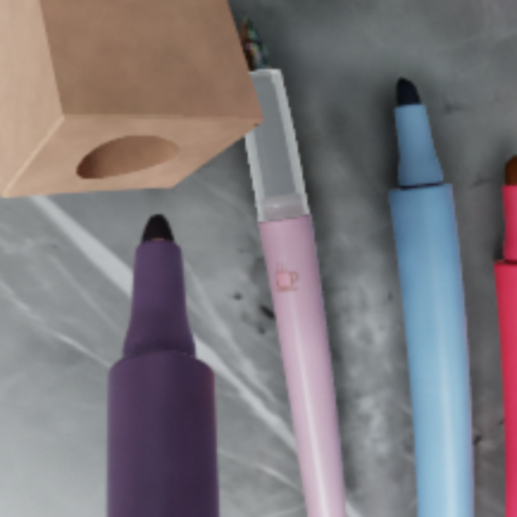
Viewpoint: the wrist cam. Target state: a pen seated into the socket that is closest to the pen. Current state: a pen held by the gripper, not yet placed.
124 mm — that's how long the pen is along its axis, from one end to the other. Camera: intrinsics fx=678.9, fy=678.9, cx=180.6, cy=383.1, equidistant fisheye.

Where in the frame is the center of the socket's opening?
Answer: [126, 157]
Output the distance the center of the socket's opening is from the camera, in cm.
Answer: 11.4 cm
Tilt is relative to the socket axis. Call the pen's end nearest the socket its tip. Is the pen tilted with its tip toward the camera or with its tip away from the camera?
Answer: It's tilted 18° with its tip away from the camera.
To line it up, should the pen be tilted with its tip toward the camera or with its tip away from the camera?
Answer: Tilt it 18° with its tip toward the camera.
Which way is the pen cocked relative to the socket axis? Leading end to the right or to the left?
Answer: Right
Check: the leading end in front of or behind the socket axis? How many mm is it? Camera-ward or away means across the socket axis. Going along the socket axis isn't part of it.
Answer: In front, 2.8 mm
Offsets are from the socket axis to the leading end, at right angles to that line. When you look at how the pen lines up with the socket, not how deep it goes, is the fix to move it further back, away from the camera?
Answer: Yes
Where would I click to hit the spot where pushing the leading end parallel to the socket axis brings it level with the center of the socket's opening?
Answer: [142, 147]
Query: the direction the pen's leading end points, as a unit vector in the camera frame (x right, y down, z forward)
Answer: [-0.02, -0.95, 0.32]
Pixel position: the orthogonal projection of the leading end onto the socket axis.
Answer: [141, 221]
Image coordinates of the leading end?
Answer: [158, 212]
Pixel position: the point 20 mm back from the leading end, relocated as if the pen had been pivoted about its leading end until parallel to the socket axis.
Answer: [187, 335]
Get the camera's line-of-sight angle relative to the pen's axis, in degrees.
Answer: 57°
